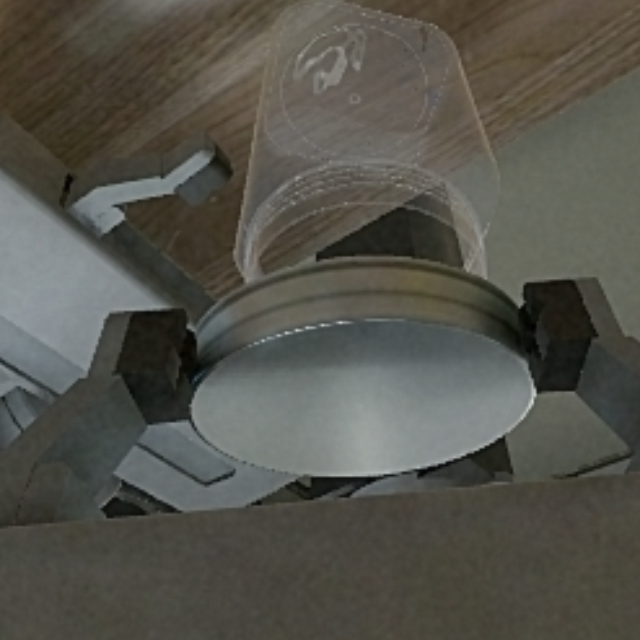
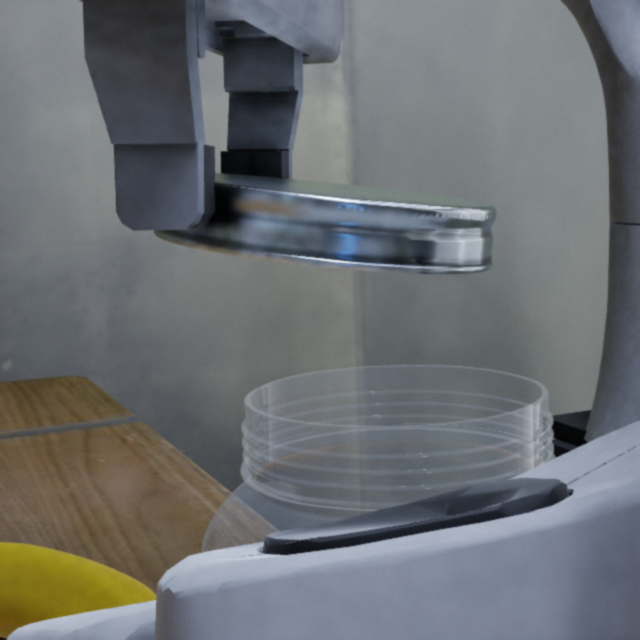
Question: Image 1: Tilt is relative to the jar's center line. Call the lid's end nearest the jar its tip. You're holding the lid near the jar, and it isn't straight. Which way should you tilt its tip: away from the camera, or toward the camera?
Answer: away
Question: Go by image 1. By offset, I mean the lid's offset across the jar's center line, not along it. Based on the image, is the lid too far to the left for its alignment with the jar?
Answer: Yes
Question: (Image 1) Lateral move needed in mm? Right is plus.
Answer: 2.9 mm
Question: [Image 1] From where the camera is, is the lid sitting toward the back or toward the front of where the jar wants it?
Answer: front
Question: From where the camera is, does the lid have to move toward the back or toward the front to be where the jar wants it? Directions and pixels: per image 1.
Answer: back
